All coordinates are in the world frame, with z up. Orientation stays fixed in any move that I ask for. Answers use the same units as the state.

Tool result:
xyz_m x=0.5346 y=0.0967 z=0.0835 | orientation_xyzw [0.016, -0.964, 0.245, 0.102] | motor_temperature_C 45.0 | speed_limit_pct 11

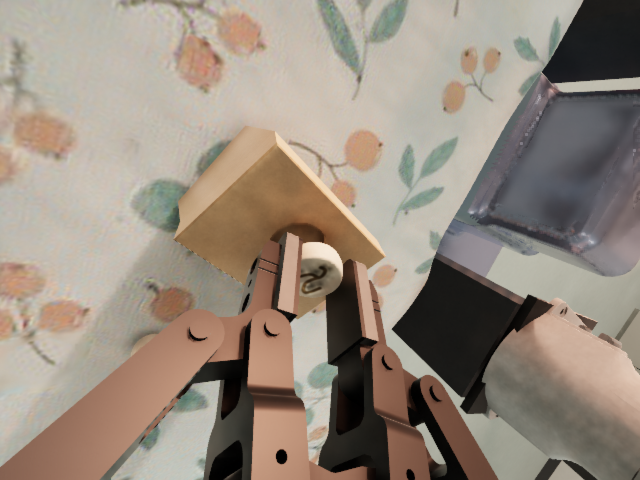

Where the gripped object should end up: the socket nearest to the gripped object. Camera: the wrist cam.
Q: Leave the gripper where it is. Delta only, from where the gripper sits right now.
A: x=0.0000 y=0.0000 z=0.0000
